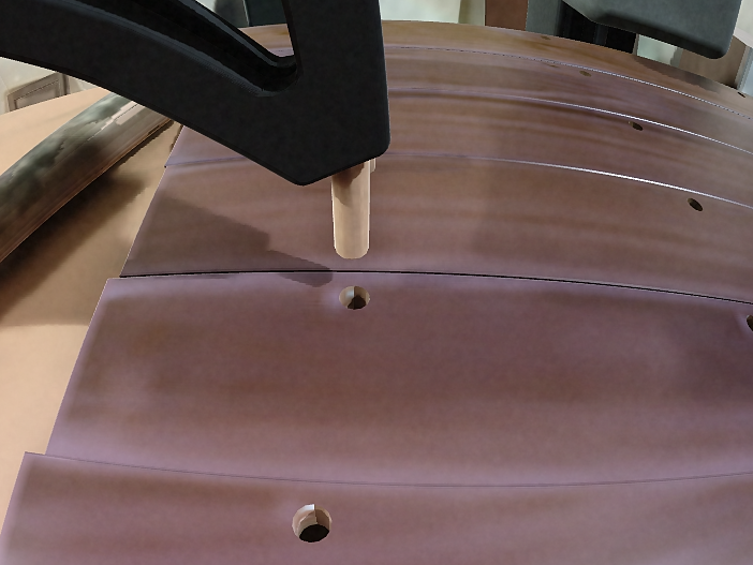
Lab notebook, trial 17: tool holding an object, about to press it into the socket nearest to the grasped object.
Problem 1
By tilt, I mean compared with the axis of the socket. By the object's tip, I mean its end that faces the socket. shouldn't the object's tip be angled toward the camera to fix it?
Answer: no
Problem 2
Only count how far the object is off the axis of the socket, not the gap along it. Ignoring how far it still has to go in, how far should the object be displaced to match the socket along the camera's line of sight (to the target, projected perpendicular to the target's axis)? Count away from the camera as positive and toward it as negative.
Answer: -3.2 mm
